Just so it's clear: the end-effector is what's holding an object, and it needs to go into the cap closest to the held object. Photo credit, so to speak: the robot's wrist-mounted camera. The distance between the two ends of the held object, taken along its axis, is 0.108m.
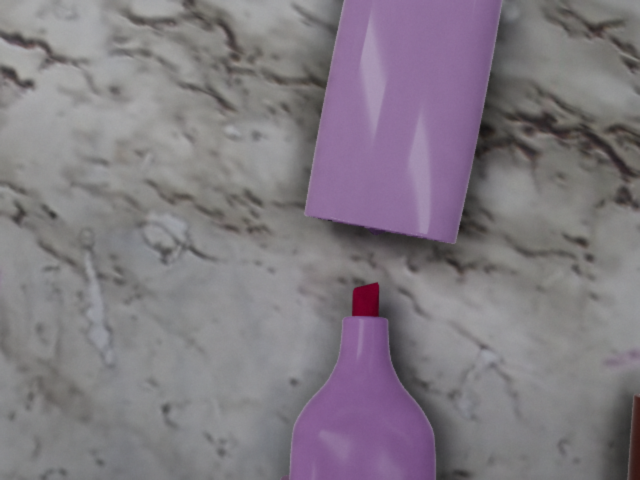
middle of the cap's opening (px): [379, 229]
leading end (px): [366, 281]
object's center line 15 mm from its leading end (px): [364, 377]
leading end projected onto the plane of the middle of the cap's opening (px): [376, 229]
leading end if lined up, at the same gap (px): [368, 283]

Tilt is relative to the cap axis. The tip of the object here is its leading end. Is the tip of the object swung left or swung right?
It's swung left.

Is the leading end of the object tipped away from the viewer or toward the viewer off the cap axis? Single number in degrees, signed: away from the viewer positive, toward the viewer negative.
12

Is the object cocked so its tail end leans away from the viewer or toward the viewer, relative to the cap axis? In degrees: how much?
12 degrees toward
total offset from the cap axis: 0.23 cm
